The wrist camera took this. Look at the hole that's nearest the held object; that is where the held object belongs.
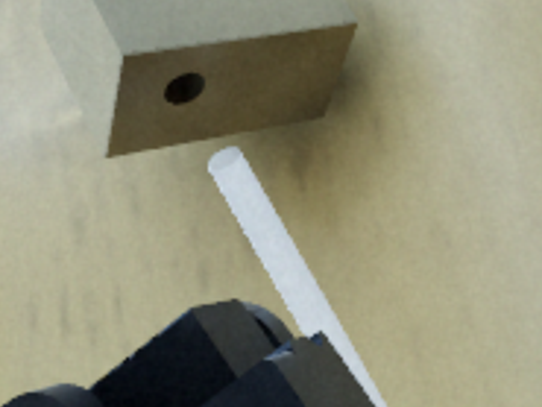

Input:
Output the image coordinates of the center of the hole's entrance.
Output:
[184, 88]
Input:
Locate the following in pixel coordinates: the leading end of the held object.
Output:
[224, 159]
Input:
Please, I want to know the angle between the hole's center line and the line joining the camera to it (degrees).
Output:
52
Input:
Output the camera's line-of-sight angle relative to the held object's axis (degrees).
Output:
60
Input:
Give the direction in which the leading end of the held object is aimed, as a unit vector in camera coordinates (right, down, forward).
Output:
[-0.49, -0.77, 0.40]
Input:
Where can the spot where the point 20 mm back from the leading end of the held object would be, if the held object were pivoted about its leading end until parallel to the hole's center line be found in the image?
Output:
[270, 242]
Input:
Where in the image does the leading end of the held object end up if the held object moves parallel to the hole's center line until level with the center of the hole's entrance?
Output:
[193, 104]
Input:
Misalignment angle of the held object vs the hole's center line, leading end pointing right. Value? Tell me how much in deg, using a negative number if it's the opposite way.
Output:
-1
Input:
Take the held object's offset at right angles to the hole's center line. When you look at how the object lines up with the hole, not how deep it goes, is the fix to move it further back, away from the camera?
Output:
No
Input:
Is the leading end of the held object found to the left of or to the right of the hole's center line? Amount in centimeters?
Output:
0.00 cm
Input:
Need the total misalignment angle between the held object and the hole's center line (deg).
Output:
4
